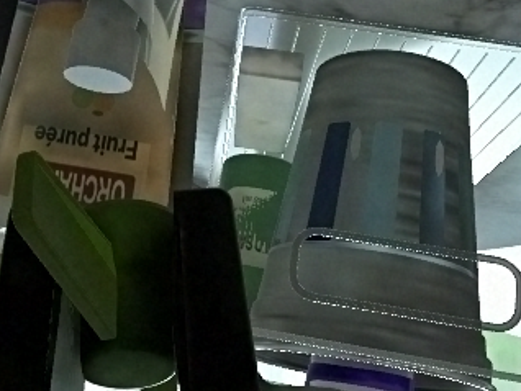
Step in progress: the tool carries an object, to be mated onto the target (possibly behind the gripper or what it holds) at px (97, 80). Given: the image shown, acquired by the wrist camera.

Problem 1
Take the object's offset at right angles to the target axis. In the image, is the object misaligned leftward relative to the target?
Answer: No
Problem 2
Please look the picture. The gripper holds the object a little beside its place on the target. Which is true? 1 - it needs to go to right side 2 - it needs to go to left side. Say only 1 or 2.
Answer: 2
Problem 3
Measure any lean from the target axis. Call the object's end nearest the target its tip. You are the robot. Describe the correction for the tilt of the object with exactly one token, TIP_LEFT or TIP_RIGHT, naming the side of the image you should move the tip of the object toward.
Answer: TIP_RIGHT
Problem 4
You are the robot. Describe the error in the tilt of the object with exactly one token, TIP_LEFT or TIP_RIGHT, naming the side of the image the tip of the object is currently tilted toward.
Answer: TIP_LEFT
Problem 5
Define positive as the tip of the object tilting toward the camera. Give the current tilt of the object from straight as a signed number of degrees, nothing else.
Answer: -22
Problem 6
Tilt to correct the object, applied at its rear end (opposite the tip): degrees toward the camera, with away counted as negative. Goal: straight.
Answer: -22°
